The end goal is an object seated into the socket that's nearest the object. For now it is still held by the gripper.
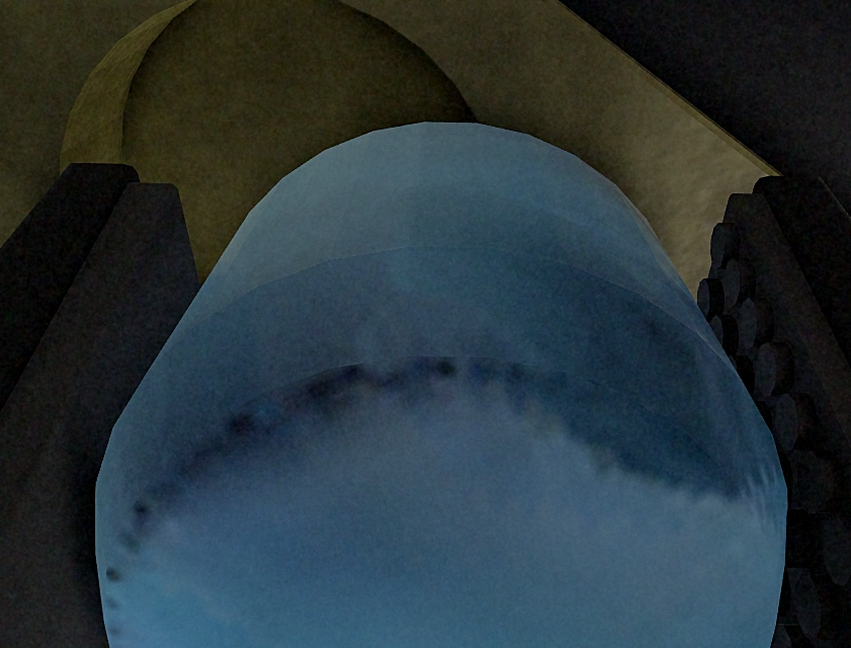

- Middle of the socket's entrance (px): [283, 220]
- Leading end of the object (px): [447, 358]
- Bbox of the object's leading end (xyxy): [208, 122, 682, 543]
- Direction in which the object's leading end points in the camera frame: [-0.02, -0.44, 0.90]
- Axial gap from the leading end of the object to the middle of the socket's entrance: 15 mm
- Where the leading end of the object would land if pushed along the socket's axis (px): [446, 285]
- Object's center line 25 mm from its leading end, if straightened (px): [448, 576]
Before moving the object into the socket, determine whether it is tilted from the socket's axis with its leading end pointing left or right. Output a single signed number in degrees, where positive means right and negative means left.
1
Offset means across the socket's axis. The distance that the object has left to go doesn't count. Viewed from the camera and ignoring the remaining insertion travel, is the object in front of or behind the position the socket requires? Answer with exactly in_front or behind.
behind
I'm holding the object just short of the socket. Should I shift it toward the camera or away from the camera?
I should shift it toward the camera.
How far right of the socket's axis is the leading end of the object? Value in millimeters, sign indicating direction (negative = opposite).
16
